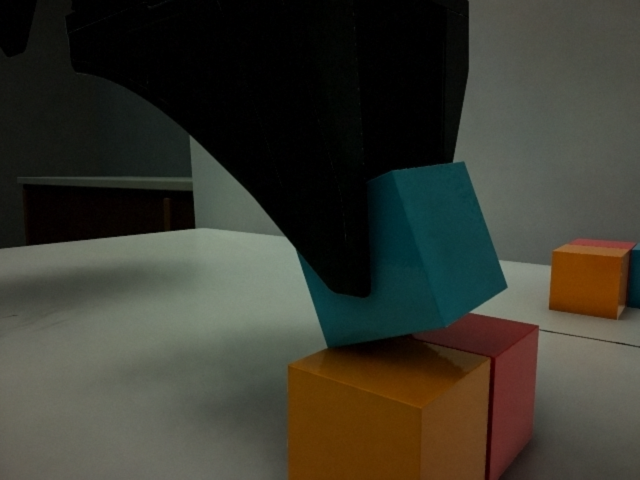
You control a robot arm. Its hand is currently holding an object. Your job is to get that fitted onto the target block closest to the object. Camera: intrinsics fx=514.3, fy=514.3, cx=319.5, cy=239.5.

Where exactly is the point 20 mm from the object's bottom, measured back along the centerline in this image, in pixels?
(397, 252)
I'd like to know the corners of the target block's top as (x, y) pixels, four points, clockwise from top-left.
(285, 364), (370, 328), (492, 357), (421, 408)
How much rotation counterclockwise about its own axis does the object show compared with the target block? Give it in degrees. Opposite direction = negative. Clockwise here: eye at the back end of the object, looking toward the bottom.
-1.9
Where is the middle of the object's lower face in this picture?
(418, 318)
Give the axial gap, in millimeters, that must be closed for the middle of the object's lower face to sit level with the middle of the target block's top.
8.4 mm
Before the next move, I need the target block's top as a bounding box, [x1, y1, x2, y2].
[285, 328, 492, 408]
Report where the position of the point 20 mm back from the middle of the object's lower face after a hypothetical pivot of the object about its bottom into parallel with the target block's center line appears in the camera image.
(420, 250)
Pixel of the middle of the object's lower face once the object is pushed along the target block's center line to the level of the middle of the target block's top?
(418, 345)
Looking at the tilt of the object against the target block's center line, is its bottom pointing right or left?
right
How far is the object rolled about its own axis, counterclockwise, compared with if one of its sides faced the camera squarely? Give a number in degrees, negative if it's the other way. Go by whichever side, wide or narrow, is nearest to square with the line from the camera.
-34.4
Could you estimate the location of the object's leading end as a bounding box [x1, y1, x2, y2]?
[327, 287, 508, 348]
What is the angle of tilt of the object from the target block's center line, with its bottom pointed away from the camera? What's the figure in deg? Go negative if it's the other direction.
-7.4
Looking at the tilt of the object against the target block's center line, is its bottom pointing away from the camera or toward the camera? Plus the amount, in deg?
7.4° toward
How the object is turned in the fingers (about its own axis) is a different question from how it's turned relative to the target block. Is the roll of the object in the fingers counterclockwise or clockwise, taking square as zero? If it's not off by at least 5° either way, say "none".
none
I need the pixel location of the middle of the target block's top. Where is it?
(391, 360)
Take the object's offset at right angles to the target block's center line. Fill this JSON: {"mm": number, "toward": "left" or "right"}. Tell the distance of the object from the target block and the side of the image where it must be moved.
{"mm": 7.4, "toward": "left"}
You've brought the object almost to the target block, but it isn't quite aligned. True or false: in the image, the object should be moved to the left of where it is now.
True
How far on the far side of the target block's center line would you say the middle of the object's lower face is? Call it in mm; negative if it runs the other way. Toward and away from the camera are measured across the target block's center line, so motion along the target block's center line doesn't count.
13.6
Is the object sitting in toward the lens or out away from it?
out
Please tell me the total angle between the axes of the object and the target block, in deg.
21.2
